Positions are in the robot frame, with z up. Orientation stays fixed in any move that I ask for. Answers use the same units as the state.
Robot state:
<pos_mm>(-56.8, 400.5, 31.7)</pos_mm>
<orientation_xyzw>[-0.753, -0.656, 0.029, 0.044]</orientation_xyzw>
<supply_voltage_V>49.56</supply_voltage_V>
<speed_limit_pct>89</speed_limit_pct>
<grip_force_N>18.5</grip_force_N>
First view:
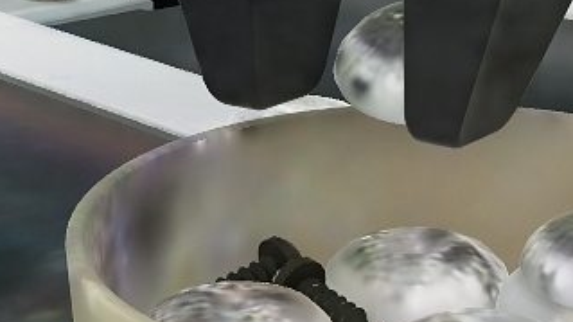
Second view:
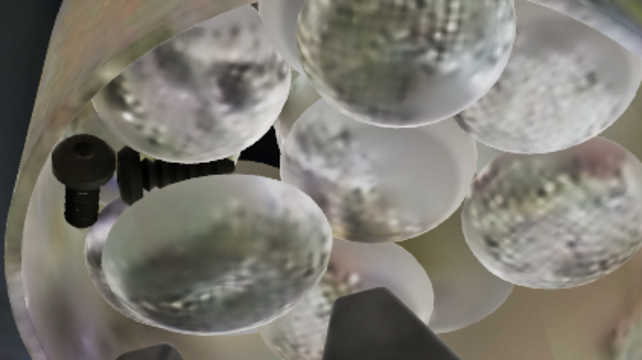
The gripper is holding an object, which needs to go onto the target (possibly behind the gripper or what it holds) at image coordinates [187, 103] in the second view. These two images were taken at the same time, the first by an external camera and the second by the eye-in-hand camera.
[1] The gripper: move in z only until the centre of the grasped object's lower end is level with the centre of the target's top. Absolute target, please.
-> (-56.8, 400.5, 16.4)
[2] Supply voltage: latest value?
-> 49.56 V
